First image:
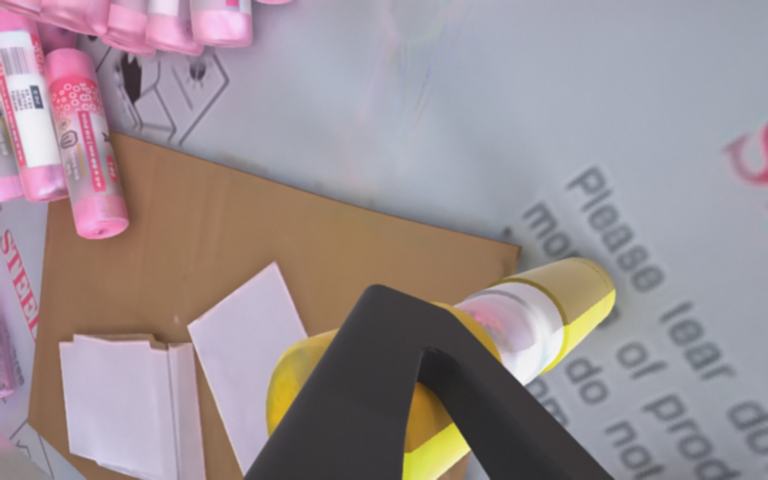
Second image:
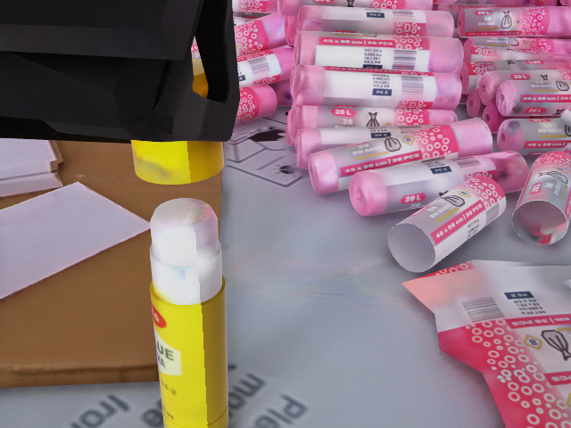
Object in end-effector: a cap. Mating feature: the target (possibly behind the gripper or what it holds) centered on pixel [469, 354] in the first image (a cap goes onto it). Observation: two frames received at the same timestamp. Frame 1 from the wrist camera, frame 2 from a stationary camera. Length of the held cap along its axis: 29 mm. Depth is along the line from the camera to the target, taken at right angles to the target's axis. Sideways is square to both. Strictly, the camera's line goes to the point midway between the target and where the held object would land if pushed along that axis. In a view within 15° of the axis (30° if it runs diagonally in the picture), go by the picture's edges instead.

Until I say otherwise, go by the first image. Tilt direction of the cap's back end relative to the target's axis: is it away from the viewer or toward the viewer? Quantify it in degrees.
4° away

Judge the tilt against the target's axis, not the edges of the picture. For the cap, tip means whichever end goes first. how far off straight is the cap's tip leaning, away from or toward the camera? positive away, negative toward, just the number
-4°

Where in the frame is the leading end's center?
(437, 374)

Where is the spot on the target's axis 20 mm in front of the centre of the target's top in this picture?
(421, 382)

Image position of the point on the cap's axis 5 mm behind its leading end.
(422, 382)

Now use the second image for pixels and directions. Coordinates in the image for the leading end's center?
(180, 166)

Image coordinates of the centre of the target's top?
(183, 207)

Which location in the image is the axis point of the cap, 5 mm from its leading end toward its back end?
(178, 150)

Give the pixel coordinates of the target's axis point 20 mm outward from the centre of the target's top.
(179, 147)

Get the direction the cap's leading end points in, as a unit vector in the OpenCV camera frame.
[0.02, 0.89, 0.46]

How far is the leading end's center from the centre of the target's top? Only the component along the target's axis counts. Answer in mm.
14.0 mm

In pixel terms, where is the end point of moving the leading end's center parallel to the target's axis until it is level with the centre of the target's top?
(182, 208)

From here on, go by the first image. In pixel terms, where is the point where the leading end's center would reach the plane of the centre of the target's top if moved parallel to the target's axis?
(469, 355)

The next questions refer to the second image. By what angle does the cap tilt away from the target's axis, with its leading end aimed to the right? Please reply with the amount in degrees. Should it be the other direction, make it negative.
2

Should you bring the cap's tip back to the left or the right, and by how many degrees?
The left, 2°
